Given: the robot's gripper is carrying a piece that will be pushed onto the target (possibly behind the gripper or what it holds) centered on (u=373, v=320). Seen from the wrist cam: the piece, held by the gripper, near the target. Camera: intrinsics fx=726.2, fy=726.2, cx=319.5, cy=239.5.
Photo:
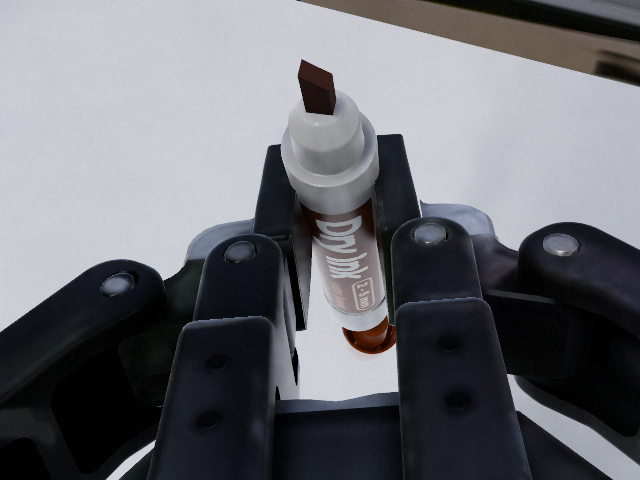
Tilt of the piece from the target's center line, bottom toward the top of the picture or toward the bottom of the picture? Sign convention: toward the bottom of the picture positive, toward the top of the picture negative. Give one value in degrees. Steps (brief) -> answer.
Bottom at [359, 301]
50 mm back along its center line: [346, 236]
If it were straight, that would be at [371, 248]
The difference has a component of 12.4 px toward the top of the picture
At about 4.16 px/mm, that's 12.4 / 4.16 = 3.0 mm
Its rear end leans asin(3.0 / 50) = 3° that way, so its bottom points toward the bottom of the picture
Answer: +3
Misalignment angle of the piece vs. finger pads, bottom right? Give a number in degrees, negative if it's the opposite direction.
+1
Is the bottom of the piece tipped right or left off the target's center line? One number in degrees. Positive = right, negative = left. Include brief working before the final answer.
Bottom at [359, 301]
50 mm back along its center line: [346, 236]
If it were straight, that would be at [371, 248]
The difference has a component of 24.9 px left
At about 4.39 px/mm, that's 24.9 / 4.39 = 5.7 mm
Its rear end leans asin(5.7 / 50) = 7° that way, so its bottom points right
Answer: +7
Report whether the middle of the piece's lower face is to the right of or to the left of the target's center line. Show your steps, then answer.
Bottom at [359, 301], target at [373, 320]
Gap along the axis ≈ 1.6 mm
Pushed straight on, it lands at [358, 303]
Its miss has a component of 14.0 px left
Scale that way ≈ 3.41 px/mm
Offset = 14.0 / 3.41 = 4.1 mm
Answer: Left
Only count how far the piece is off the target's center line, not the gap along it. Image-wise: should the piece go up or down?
Down
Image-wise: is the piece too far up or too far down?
Too far up
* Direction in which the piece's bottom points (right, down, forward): [0.11, 0.38, 0.92]
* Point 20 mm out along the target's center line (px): [378, 303]
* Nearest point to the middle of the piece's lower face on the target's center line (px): [373, 318]
